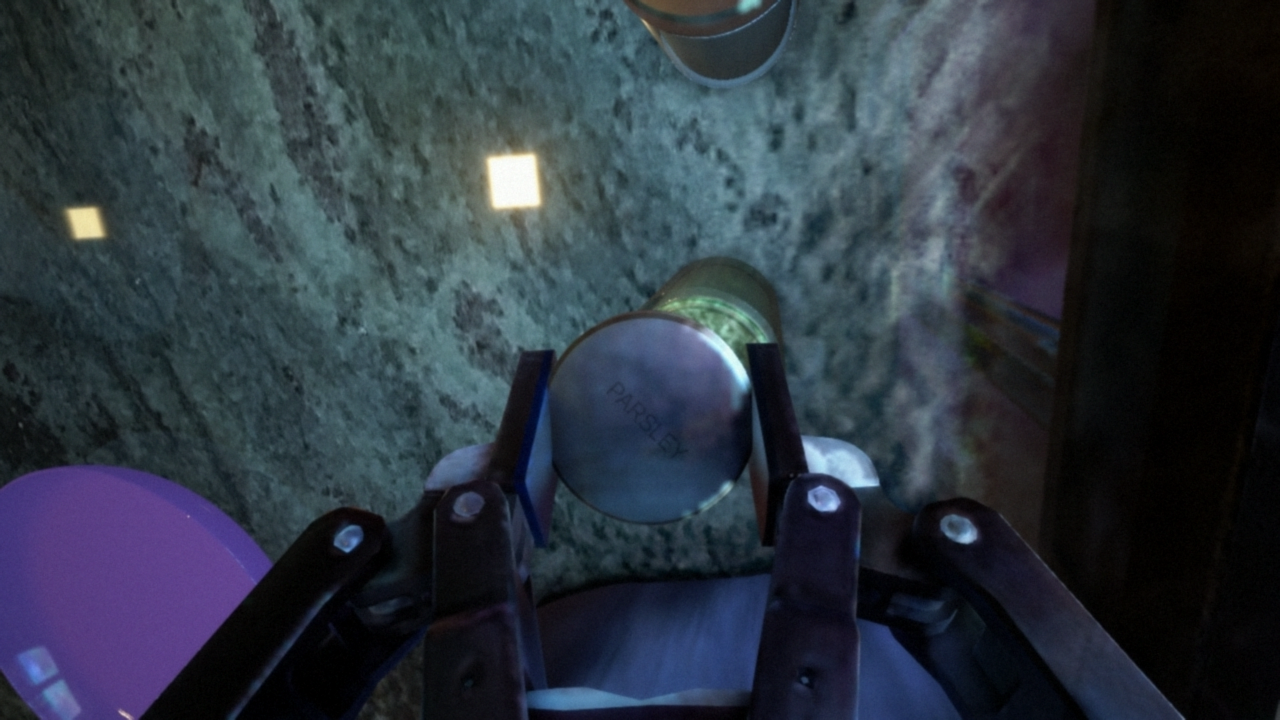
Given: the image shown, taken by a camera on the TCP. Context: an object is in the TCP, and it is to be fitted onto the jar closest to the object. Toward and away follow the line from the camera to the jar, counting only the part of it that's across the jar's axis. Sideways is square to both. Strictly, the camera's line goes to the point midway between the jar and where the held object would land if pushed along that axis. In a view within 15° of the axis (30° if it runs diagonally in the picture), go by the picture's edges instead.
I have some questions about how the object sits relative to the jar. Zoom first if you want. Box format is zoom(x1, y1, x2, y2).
zoom(510, 180, 900, 570)
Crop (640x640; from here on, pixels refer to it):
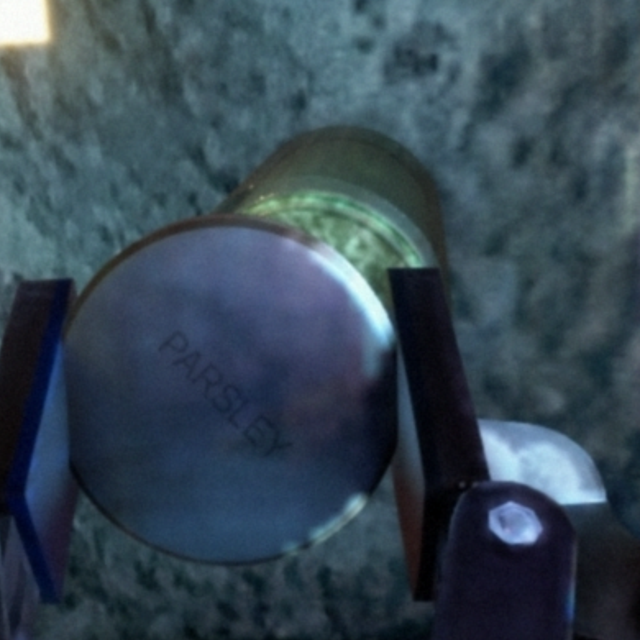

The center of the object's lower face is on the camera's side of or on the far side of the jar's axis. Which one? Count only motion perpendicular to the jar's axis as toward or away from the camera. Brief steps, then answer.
Leading end at (229, 376), jar at (302, 331)
Gap along the axis ≈ 13.1 mm
Pushed straight on, it lands at (245, 346)
Its miss has a component of 37.0 px away from the camera
Scale that way ≈ 6.39 px/mm
Offset = 37.0 / 6.39 = 5.8 mm
Answer: Far side

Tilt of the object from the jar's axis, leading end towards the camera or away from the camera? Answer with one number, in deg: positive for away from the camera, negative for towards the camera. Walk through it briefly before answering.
If it were straight, the object would be seen about 23° from end-on
It's seen about 11° from end-on
Its rear end leans 23 - 11 = 12° towards the camera, so its leading end points away from the camera
Answer: 12
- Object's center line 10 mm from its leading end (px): (226, 391)
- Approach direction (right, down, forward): [0.19, -0.27, 0.94]
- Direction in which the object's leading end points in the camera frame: [0.05, -0.11, 0.99]
